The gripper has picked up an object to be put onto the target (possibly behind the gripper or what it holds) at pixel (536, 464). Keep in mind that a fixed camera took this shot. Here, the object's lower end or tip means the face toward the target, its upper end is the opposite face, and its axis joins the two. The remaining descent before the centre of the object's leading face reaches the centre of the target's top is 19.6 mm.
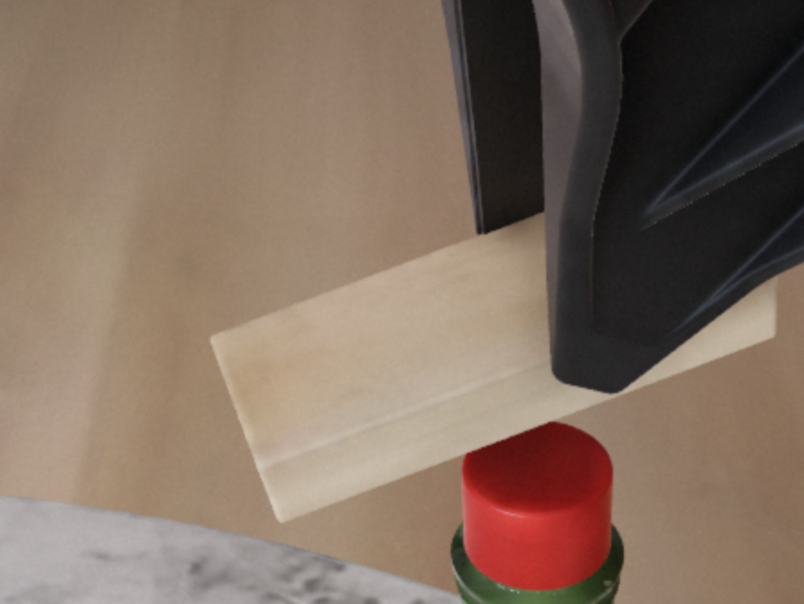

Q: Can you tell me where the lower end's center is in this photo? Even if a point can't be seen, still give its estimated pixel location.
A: (496, 367)
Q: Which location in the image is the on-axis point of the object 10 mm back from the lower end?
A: (489, 325)
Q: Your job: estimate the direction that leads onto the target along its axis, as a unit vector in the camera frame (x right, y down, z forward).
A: [0.09, 0.78, 0.61]
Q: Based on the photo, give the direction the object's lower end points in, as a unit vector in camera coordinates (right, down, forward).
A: [0.21, 0.58, 0.79]
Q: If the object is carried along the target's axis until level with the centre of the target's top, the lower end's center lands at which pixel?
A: (498, 470)
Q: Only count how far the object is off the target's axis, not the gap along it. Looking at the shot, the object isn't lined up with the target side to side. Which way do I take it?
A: Right
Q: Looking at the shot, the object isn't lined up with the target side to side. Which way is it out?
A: Left
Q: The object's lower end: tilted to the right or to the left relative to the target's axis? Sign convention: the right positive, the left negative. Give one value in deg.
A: 5
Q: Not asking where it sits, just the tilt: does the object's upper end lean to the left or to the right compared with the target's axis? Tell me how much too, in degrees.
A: 5 degrees left
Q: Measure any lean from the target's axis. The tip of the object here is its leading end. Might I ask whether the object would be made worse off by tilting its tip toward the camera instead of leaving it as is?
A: No
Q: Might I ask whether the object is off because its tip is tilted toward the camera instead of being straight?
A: No
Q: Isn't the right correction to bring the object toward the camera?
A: No
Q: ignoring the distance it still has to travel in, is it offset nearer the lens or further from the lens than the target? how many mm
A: nearer the lens, 1 mm
